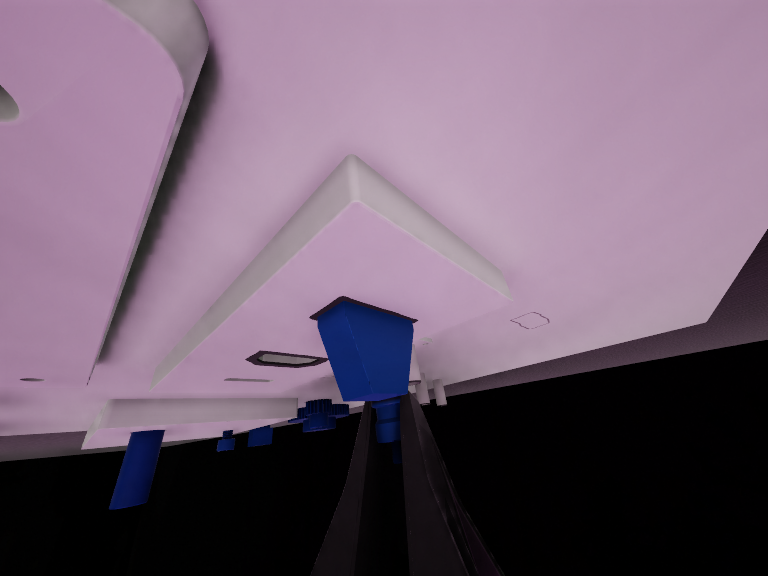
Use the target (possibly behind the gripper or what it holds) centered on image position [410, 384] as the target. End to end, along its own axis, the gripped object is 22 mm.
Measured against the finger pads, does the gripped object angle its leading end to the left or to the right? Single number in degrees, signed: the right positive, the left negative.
0
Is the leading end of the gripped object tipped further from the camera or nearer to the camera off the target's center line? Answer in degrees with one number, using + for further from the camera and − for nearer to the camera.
-4
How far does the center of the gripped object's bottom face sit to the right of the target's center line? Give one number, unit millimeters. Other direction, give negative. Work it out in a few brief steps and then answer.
Leading end at [388, 395], target at [410, 384]
Gap along the axis ≈ 3.0 mm
Pushed straight on, it lands at [387, 387]
Its miss has a component of 23.5 px to the left
Scale that way ≈ 2.61 px/mm
Offset = 23.5 / 2.61 = 9.0 mm
Answer: -9.0
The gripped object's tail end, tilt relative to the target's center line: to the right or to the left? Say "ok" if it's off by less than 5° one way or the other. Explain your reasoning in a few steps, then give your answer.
Leading end at [388, 395]
20 mm back along its center line: [397, 457]
If it were straight, that would be at [396, 457]
The difference has a component of 1.5 px to the right
At about 2.92 px/mm, that's 1.5 / 2.92 = 0.5 mm
Its tail end leans asin(0.5 / 20) = 1° that way, so its leading end points to the left
Answer: ok
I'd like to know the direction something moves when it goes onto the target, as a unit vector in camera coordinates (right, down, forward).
[-0.12, -0.87, 0.48]
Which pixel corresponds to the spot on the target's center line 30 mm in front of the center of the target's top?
[426, 478]
